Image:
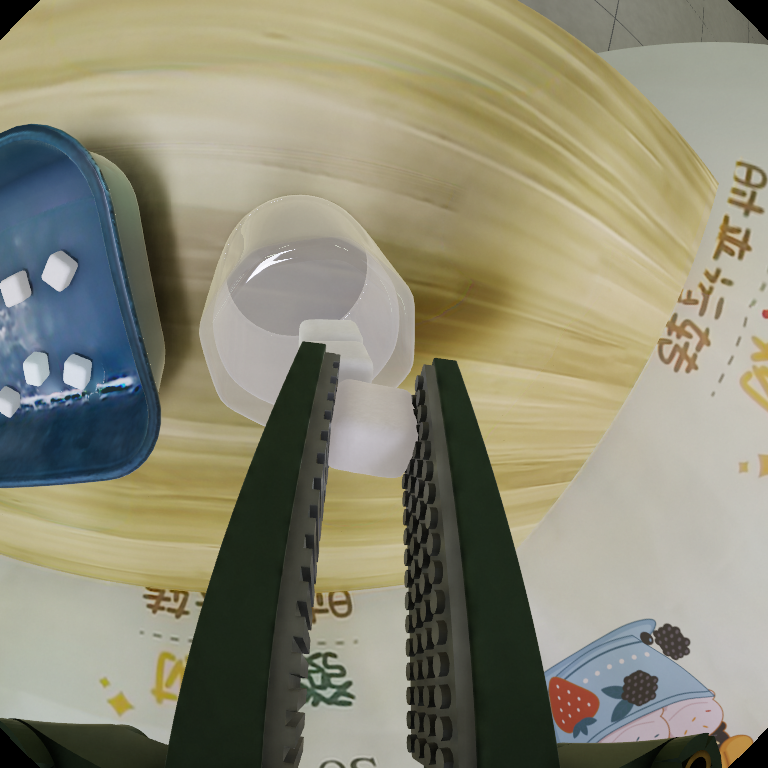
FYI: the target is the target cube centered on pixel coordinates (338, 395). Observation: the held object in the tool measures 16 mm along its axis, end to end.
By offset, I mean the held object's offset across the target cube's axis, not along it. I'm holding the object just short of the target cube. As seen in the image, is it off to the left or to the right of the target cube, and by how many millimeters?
To the right, 6 mm
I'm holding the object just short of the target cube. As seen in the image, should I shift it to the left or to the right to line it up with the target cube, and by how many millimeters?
To the left, 6 mm
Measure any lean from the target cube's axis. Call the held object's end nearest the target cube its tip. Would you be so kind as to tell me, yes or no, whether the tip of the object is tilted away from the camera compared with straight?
Yes
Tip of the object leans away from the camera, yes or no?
Yes
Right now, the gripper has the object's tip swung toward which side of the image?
Right
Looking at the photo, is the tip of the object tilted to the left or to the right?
To the right.
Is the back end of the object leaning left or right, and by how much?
Left, 14°
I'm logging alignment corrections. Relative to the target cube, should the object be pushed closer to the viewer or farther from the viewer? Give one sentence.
It should be pushed closer to the viewer.
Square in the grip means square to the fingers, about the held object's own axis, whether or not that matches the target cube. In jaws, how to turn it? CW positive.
-5°
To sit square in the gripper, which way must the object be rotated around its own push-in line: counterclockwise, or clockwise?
It must be rotated counterclockwise, by 5 degrees.
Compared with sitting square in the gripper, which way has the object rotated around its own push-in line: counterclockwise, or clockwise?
It has rotated clockwise, by 5 degrees.
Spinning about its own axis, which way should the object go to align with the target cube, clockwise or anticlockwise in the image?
It should go anticlockwise.
